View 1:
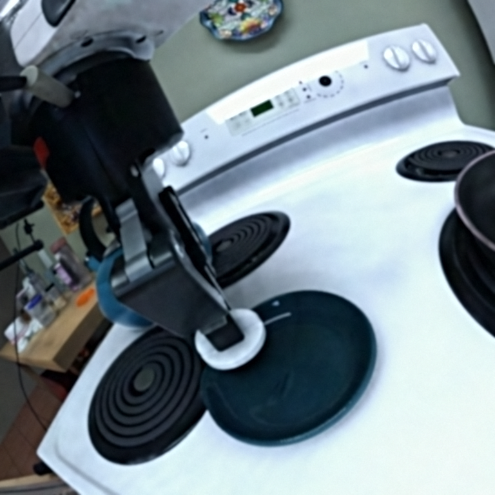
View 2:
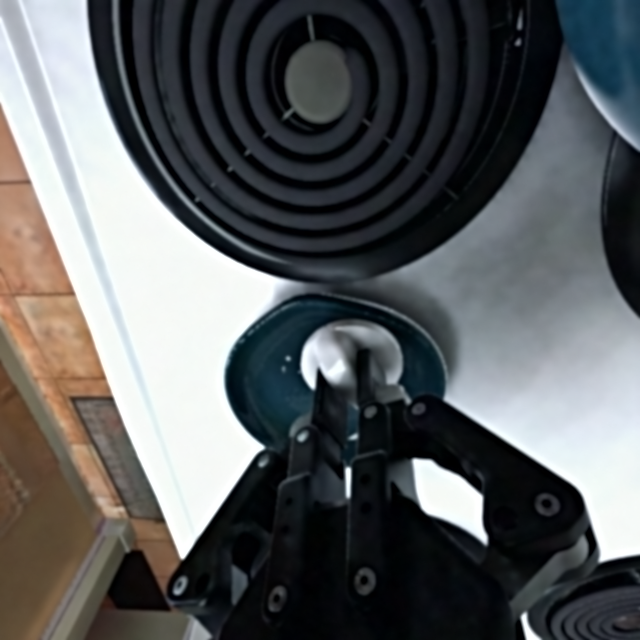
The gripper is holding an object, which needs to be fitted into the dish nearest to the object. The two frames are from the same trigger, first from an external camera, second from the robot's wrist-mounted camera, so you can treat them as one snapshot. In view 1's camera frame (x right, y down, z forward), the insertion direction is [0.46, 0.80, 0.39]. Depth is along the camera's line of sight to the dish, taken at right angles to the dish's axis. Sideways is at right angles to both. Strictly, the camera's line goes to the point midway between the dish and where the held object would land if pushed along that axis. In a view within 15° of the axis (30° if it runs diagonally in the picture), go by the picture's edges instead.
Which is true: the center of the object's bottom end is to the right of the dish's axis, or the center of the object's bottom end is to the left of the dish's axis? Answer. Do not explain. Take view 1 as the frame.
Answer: left

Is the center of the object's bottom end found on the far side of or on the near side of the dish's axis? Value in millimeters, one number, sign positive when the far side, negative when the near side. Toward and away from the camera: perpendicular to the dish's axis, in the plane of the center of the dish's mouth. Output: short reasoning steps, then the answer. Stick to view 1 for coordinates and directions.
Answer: View 1: leading end at [233, 340], dish at [279, 353]
View 2: leading end at [351, 360], dish at [333, 396]
Let g be the gap along the axis, d the offset away from view 1's camera, and s the offset to the right in view 1
s ≈ -20.0 mm
In view 1 it looks 26.6 mm out along the axis: 0.68 g + 0.73 d + 0.06 s = 26.6
In view 2 it looks -18.4 mm out along the axis: 0.66 g - 0.49 d + 0.58 s = -18.4
Solving: g = 10.6 mm, d = 28.2 mm
Answer: 28.2

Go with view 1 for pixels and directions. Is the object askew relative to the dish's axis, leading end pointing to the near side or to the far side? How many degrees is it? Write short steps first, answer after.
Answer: If it were straight, the object would be seen about 51° from end-on
It's seen about 49° from end-on
Its tail end leans 51 - 49 = 2° to the near side, so its leading end points to the far side
Answer: far side, 2°

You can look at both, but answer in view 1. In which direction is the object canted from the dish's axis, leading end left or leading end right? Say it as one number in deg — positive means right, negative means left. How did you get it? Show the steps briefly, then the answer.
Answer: Leading end at [233, 340]
10 mm back along its center line: [227, 332]
If it were straight, that would be at [226, 332]
The difference has a component of 0.8 px right
At about 1.39 px/mm, that's 0.8 / 1.39 = 0.6 mm
Its tail end leans asin(0.6 / 10) = 3° that way, so its leading end points left
Answer: -3
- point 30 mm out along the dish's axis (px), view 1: [259, 326]
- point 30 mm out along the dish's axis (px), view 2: [331, 435]
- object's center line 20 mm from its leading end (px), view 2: [352, 387]
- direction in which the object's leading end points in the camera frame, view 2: [0.05, -0.56, 0.83]
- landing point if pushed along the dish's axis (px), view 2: [351, 348]
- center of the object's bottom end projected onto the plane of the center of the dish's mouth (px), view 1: [240, 349]
